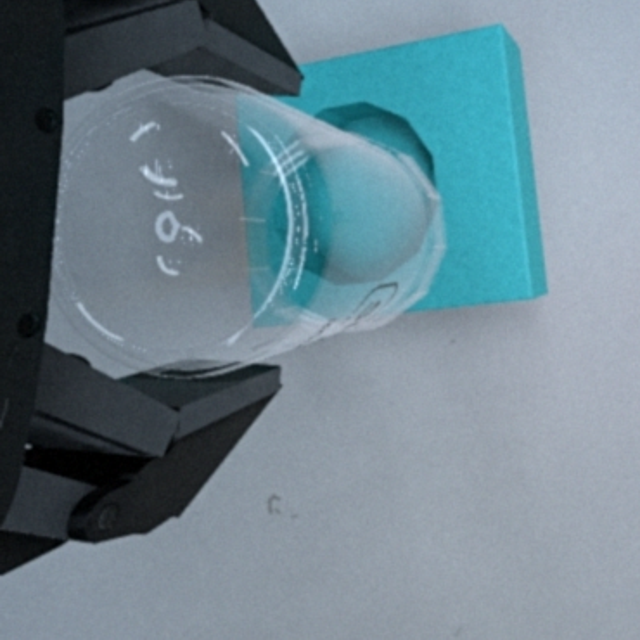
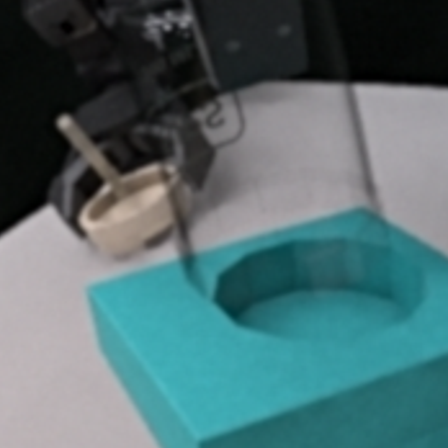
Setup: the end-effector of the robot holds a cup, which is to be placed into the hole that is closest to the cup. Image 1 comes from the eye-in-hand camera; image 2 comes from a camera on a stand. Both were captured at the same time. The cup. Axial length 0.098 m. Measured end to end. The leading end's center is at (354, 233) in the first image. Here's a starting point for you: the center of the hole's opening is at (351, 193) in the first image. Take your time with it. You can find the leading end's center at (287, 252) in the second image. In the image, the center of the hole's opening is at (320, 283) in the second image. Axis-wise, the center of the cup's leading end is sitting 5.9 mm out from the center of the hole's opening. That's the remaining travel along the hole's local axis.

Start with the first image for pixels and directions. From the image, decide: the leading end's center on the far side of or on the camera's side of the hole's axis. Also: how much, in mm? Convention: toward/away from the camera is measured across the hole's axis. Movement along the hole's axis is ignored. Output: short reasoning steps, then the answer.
The first image: leading end at (354, 233), hole at (351, 193)
The second image: leading end at (287, 252), hole at (320, 283)
Let g be the gap along the axis, d the offset away from the first image's camera, and s the offset downward in the first image
s ≈ 16.2 mm
In the first image it looks -3.7 mm out along the axis: 0.53 g + 0.85 d - 0.05 s = -3.7
In the second image it looks 11.5 mm out along the axis: 0.89 g + 0.12 d + 0.44 s = 11.5
Solving: g = 5.9 mm, d = -7.1 mm
So: 7.1 mm to the camera's side

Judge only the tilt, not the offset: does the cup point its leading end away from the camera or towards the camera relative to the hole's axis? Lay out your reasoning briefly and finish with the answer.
If it were straight, the cup would be seen about 31° from end-on
It's seen about 24° from end-on
Its tail end leans 31 - 24 = 7° towards the camera, so its leading end points away from the camera
So: away

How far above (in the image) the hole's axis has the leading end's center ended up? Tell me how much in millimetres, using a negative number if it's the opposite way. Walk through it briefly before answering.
Leading end at (354, 233), hole at (351, 193)
Gap along the axis ≈ 5.9 mm
Pushed straight in, it lands at (362, 234)
Its miss has a component of 39.2 px down in the image
Scale that way ≈ 2.41 px/mm
Offset = 39.2 / 2.41 = 16.3 mm
So: -16.3
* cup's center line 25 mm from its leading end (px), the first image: (324, 232)
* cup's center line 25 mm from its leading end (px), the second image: (271, 190)
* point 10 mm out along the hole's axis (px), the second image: (318, 257)
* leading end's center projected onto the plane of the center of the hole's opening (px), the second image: (288, 267)

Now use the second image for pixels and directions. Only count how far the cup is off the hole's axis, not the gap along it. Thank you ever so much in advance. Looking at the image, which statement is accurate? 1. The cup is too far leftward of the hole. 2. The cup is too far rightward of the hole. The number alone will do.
1

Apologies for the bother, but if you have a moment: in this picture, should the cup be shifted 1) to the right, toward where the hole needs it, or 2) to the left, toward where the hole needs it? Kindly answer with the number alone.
1
